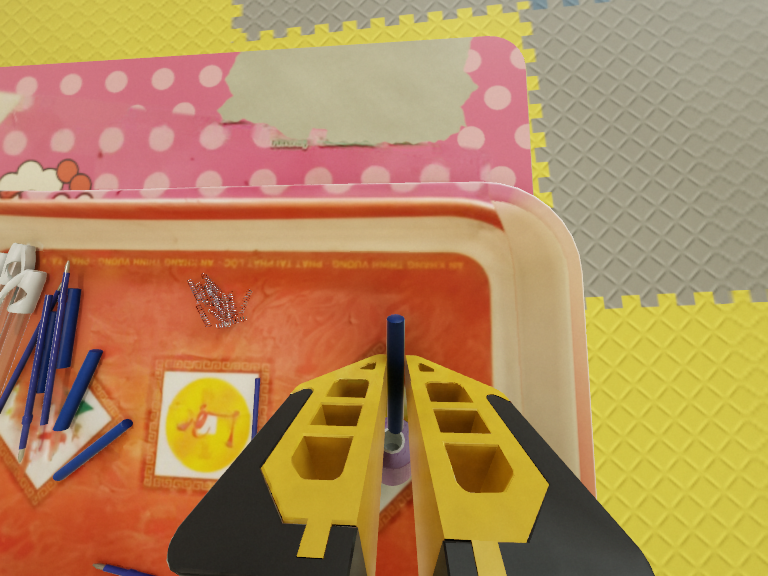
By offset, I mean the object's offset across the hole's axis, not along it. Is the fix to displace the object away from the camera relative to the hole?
Yes
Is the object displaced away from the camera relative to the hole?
No
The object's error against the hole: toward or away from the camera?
Toward
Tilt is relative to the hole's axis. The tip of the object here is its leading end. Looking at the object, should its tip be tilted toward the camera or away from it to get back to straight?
away
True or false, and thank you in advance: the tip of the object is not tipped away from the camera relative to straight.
True
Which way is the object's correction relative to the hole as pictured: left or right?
Left
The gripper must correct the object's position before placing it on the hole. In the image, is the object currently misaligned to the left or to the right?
To the right
